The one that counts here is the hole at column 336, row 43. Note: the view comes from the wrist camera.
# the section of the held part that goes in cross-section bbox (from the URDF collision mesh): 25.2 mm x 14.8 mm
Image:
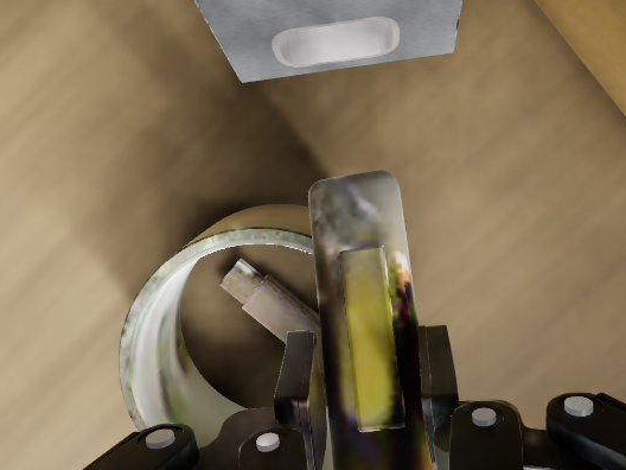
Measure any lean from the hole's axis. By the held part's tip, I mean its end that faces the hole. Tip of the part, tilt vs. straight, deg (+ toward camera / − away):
-5°
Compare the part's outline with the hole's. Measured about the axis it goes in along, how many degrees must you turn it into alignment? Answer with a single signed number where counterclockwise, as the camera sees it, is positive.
-7 degrees
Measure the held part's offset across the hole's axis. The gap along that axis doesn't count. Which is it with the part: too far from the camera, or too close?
Too far from the camera, 20.3 mm.
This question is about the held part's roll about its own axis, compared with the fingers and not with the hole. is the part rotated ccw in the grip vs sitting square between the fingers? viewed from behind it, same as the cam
yes
